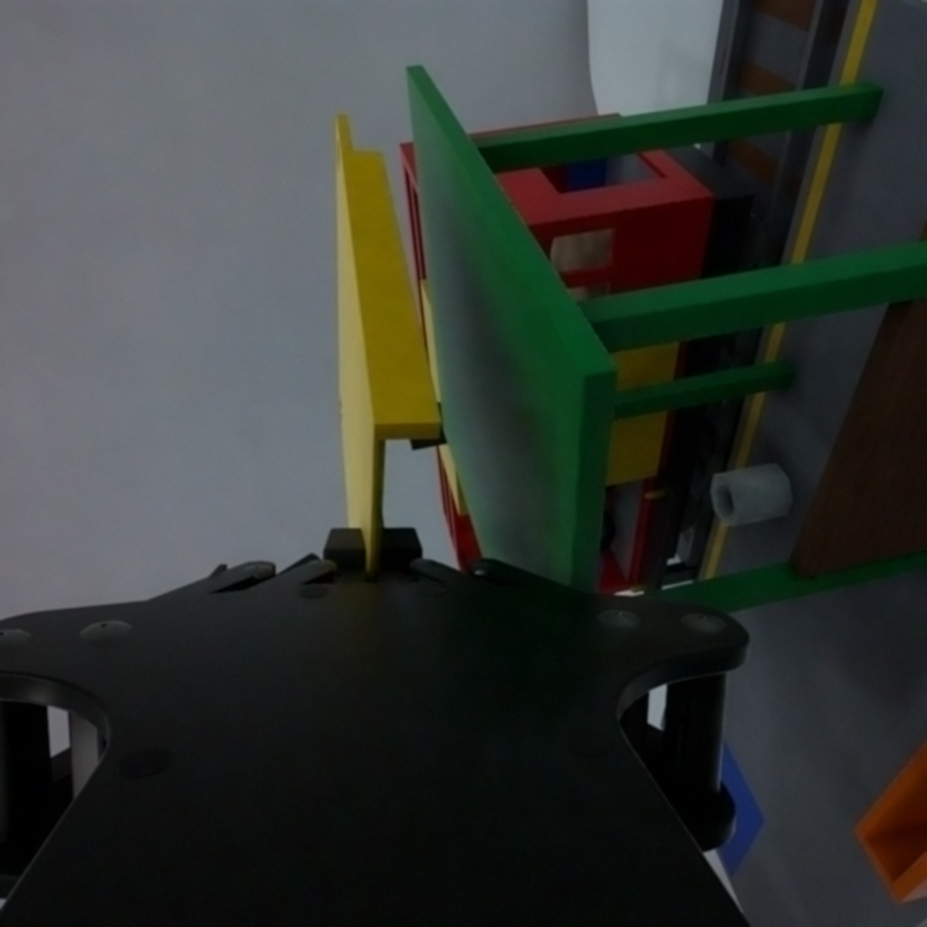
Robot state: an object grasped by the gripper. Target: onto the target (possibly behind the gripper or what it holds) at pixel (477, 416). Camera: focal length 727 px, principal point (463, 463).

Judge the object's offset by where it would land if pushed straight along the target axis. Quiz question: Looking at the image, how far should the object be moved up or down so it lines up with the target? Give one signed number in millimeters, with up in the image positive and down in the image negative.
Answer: +1.3 mm
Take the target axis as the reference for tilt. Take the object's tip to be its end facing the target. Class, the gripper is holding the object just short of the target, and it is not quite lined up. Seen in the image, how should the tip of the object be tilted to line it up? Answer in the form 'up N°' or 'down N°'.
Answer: up 9°
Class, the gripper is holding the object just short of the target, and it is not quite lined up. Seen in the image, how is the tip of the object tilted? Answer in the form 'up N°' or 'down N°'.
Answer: down 9°
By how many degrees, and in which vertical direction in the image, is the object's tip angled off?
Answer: 9° down
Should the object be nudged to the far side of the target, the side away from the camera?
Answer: Yes
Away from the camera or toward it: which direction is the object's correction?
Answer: Away from the camera.
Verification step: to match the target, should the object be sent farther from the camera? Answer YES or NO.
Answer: YES
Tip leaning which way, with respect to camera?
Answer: Away from the camera.
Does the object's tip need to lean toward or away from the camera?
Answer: It needs to lean toward the camera.
